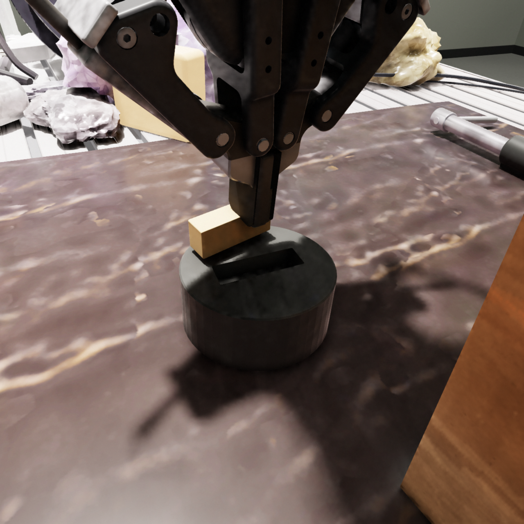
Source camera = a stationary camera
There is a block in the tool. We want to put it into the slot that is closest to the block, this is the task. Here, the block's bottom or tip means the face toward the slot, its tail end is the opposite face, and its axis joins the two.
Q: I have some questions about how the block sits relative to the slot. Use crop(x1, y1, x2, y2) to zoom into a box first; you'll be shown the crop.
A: crop(130, 160, 380, 410)
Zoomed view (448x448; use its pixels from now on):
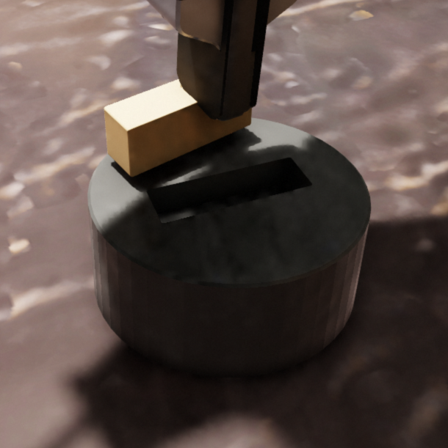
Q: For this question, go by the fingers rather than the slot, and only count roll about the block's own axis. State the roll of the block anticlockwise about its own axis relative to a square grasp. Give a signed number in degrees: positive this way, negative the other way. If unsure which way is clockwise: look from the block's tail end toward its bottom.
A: 7
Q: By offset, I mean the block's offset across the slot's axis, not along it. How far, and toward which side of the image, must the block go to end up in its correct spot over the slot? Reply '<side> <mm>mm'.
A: right 13.4mm
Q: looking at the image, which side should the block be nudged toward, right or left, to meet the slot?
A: right
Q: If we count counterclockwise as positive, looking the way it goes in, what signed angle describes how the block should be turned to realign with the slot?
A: -15°
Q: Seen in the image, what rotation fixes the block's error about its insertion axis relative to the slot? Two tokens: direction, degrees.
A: clockwise 15
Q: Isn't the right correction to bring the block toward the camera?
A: Yes
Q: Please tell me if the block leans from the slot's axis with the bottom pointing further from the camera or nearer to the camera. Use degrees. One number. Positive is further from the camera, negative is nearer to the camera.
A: 1
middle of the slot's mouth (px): [230, 188]
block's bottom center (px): [181, 139]
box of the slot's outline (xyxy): [142, 156, 315, 223]
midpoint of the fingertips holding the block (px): [214, 97]
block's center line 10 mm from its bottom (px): [181, 108]
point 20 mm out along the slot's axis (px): [233, 123]
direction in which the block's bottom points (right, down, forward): [-0.03, 0.80, 0.60]
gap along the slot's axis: 3.1 mm
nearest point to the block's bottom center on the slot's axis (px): [230, 178]
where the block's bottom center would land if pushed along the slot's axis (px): [181, 148]
